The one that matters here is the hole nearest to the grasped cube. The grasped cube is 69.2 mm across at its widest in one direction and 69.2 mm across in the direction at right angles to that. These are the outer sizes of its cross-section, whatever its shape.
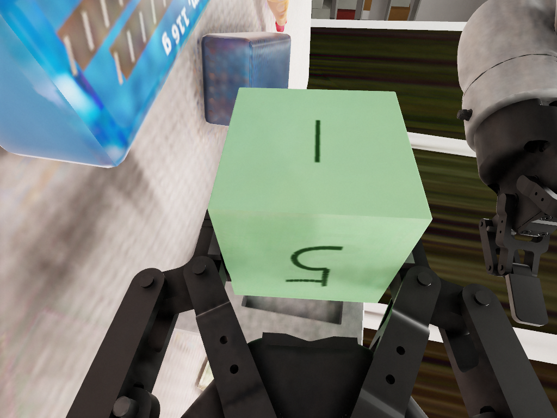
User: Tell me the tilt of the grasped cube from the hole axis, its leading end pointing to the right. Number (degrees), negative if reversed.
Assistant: -2
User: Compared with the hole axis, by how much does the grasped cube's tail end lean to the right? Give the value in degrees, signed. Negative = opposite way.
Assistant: 2
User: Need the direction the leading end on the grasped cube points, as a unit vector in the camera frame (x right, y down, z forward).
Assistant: [0.01, 0.61, 0.79]
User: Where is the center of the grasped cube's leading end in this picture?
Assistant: (306, 238)
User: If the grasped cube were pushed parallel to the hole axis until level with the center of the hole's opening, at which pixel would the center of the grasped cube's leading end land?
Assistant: (304, 276)
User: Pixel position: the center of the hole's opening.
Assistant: (297, 267)
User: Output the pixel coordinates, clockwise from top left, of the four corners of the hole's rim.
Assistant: (262, 219), (349, 232), (341, 324), (241, 306)
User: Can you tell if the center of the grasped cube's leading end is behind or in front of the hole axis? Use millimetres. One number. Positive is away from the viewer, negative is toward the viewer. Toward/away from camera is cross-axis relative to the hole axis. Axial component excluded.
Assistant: -7
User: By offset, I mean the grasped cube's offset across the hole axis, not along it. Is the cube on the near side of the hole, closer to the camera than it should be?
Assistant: Yes
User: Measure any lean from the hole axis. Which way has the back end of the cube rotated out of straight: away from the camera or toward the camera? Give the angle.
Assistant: Away from the camera, 8°
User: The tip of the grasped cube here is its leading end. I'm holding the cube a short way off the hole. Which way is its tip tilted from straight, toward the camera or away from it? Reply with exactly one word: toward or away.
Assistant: toward
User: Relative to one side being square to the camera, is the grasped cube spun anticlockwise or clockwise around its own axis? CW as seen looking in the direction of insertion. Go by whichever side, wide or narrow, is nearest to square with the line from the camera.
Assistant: anticlockwise
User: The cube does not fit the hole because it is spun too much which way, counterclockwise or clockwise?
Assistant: counterclockwise
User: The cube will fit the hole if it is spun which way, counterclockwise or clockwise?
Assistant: clockwise
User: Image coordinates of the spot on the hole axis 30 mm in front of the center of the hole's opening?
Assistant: (297, 251)
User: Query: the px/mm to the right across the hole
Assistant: 1.3
